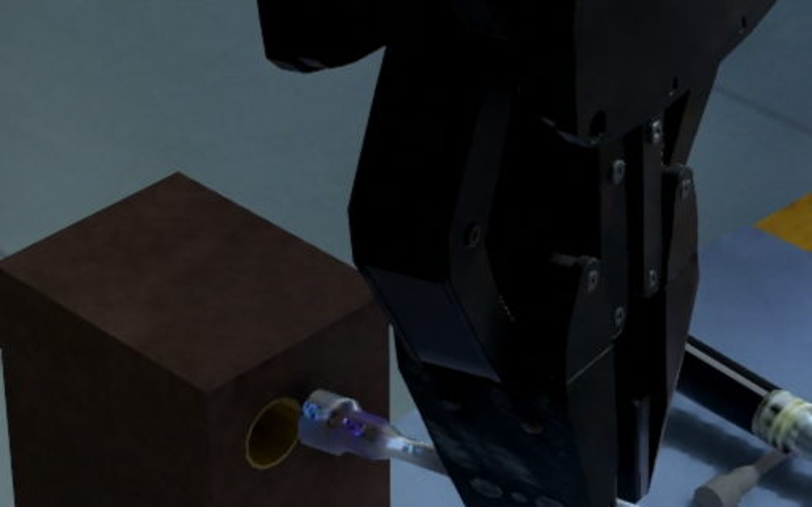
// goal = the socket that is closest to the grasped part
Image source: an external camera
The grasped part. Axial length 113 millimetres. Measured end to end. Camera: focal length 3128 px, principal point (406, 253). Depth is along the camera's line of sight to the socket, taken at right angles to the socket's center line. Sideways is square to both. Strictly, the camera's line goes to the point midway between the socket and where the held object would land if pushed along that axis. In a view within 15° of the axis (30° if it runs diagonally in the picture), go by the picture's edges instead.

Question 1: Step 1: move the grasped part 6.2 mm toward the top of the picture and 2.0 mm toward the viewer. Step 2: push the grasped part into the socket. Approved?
Not yet. That move goes the wrong way. Tilt the grasped part's back end 11° toward the bottom of the picture and 7° toward the viewer, pivoting on its leading end. Shift the grasped part 6.2 mm toward the bottom of the picture and 2.0 mm toward the viewer. Then push it straight in.
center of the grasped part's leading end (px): (313, 416)
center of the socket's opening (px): (274, 433)
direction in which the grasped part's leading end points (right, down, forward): [-0.85, -0.26, 0.46]
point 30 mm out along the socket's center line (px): (392, 504)
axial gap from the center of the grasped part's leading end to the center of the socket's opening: 4.2 mm
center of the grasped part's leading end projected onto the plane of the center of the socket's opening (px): (297, 407)
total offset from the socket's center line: 6.5 mm
